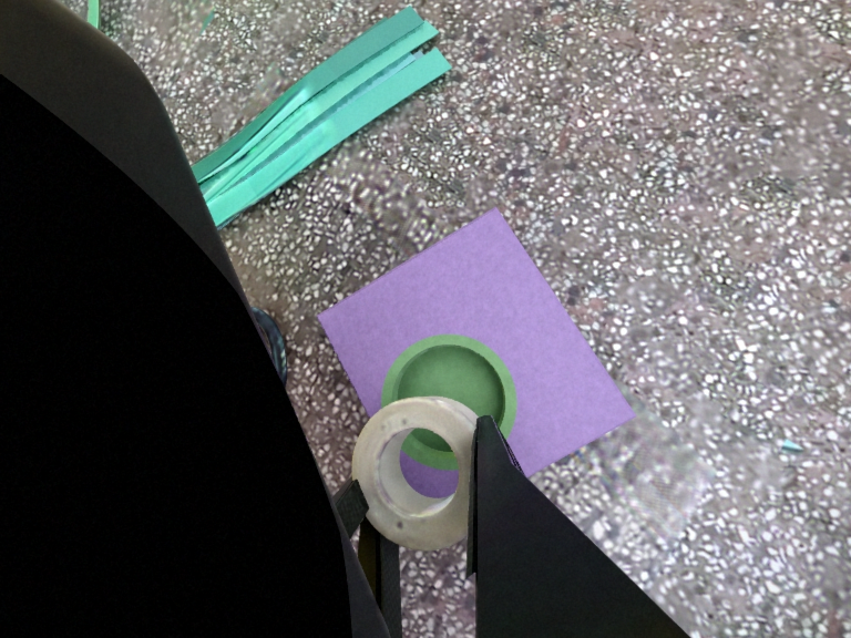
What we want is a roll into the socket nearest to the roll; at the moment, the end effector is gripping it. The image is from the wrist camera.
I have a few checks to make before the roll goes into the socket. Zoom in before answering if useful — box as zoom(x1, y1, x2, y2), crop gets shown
zoom(260, 280, 590, 610)
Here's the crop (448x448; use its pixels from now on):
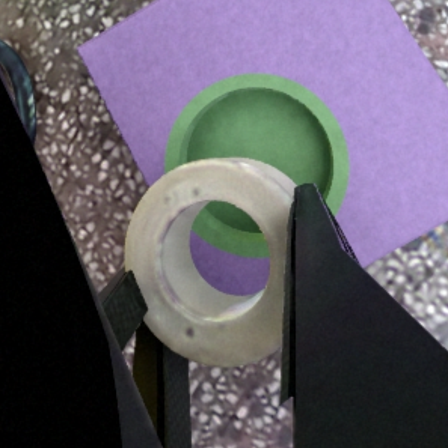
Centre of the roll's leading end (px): (236, 243)
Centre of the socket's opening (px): (254, 163)
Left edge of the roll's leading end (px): (157, 238)
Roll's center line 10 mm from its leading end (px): (224, 251)
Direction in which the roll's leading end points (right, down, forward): [0.30, 0.19, 0.94]
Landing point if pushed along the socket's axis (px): (243, 225)
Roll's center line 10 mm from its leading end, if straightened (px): (231, 255)
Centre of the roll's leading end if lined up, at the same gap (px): (248, 170)

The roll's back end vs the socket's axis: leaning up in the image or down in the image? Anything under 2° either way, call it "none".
Up

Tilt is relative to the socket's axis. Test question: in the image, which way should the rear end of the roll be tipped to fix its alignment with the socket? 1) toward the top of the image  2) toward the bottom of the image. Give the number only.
2

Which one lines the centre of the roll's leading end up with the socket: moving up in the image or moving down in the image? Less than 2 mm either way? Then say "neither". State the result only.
Up

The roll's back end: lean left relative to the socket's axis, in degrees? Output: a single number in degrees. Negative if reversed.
9
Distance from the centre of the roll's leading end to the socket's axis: 17.9 mm
